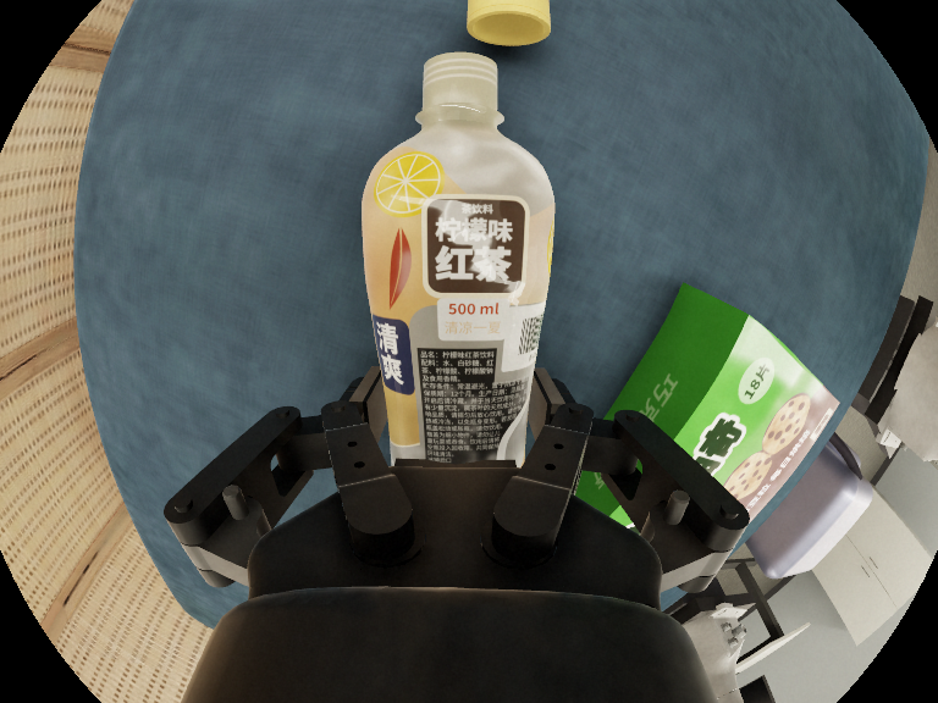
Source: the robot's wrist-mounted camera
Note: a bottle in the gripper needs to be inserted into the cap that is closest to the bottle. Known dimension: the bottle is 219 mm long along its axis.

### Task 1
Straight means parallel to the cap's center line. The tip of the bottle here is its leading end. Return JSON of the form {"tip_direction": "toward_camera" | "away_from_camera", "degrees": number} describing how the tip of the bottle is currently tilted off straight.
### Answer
{"tip_direction": "away_from_camera", "degrees": 4}
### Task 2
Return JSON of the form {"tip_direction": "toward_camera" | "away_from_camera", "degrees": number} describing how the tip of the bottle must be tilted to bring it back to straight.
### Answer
{"tip_direction": "toward_camera", "degrees": 4}
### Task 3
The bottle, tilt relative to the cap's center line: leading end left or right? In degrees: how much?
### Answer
0°
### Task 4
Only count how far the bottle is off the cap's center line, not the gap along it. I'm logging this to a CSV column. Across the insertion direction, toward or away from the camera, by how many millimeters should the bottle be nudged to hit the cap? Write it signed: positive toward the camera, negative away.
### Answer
-3.4
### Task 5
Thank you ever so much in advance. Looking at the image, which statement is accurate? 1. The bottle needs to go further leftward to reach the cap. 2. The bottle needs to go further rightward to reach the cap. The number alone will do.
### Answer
2
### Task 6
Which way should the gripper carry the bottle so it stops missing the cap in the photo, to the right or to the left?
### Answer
It should carry it to the right.
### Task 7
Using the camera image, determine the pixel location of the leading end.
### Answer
[460, 68]
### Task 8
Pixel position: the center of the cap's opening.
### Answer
[508, 29]
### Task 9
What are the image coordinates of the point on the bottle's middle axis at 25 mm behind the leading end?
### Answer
[459, 129]
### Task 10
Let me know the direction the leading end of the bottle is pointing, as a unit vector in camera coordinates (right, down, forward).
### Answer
[0.01, -0.94, -0.34]
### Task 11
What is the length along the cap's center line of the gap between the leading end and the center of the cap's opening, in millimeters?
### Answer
19.3
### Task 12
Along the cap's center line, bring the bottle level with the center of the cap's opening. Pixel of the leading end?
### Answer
[461, 25]
